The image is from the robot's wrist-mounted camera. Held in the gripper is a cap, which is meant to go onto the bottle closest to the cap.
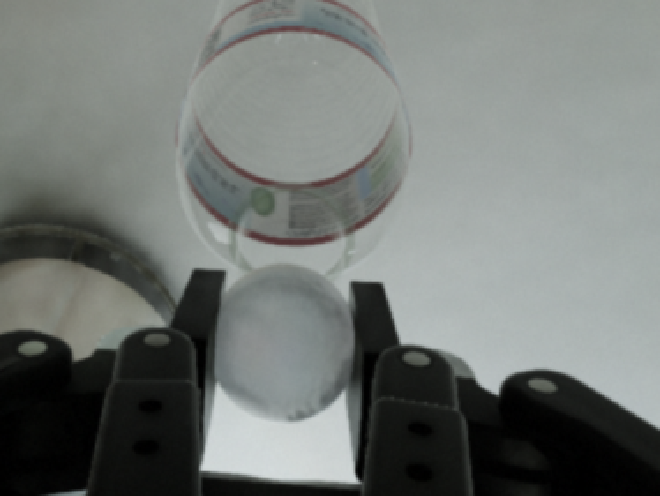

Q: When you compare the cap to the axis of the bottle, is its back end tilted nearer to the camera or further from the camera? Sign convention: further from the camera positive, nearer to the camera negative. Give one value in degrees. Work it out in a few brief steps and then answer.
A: Leading end at (283,333)
10 mm back along its center line: (282,350)
If it were straight, that would be at (281,367)
The difference has a component of 14.6 px nearer to the camera
At about 4.33 px/mm, that's 14.6 / 4.33 = 3.4 mm
Its back end leans asin(3.4 / 10) = 20° that way, so its leading end points further from the camera
Answer: -20
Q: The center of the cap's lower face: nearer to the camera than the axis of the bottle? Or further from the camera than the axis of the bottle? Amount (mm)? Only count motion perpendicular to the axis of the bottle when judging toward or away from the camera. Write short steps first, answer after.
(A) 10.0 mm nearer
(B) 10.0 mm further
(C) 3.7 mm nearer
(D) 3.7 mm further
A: Leading end at (283,333), bottle at (289,266)
Gap along the axis ≈ 8.5 mm
Pushed straight on, it lands at (285,307)
Its miss has a component of 40.8 px further from the camera
Scale that way ≈ 4.07 px/mm
Offset = 40.8 / 4.07 = 10.0 mm
Answer: B
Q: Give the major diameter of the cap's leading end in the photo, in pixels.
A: 142 px
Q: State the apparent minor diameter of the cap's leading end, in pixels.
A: 139 px
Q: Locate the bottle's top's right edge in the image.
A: (344,270)
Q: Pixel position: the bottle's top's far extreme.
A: (286,312)
